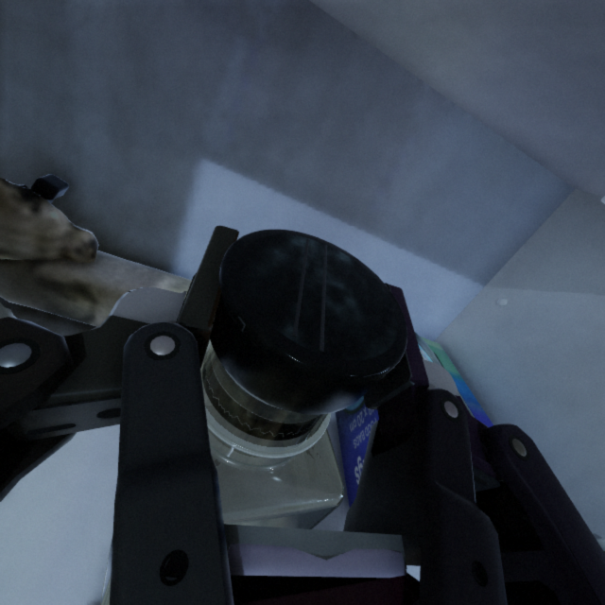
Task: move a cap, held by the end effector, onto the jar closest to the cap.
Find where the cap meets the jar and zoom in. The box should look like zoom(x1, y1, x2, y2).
zoom(100, 190, 370, 460)
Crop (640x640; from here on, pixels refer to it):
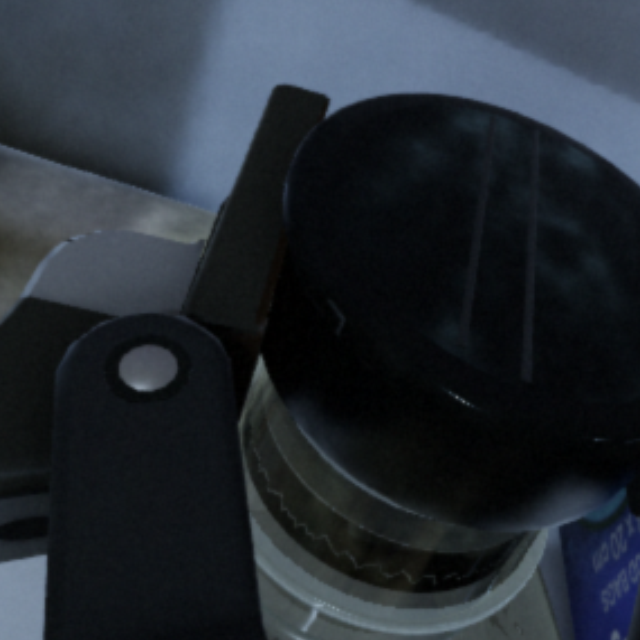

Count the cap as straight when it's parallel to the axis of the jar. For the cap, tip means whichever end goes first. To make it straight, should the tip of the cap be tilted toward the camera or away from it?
The tip should be tilted 10° toward the camera.

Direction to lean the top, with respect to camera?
Away from the camera.

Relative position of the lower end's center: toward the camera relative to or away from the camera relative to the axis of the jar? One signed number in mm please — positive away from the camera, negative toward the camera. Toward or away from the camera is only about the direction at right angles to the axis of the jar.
-3.7

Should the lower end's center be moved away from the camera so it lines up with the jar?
Yes
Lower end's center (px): (467, 332)
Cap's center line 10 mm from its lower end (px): (497, 283)
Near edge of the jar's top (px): (364, 503)
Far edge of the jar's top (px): (477, 308)
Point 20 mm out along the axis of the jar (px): (491, 283)
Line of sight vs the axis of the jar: 50 degrees
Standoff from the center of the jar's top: 13.7 mm
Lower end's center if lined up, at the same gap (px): (472, 317)
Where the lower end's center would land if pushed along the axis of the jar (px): (427, 401)
